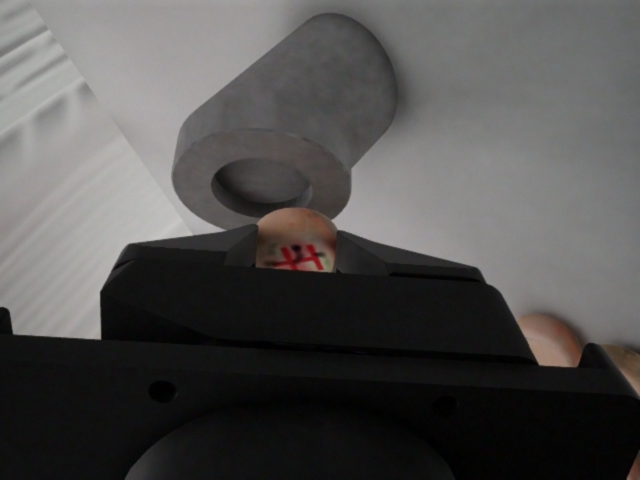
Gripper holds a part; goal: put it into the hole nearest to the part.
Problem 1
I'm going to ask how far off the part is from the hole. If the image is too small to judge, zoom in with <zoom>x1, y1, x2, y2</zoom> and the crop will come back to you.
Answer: <zoom>140, 100, 390, 350</zoom>
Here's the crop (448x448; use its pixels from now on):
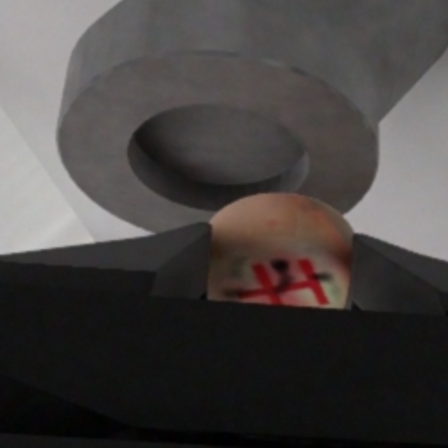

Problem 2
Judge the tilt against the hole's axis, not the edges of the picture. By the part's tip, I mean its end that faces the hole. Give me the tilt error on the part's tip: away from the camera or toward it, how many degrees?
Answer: Away from the camera, 7°

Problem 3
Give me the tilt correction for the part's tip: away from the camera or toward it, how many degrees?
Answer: Toward the camera, 7°

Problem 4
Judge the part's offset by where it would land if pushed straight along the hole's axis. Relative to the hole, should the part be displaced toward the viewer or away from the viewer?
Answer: Toward the viewer
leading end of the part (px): (280, 240)
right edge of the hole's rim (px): (309, 167)
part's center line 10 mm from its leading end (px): (278, 286)
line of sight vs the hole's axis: 54°
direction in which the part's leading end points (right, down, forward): [0.01, -0.77, 0.63]
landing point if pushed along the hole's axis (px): (283, 184)
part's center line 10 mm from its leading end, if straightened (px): (278, 291)
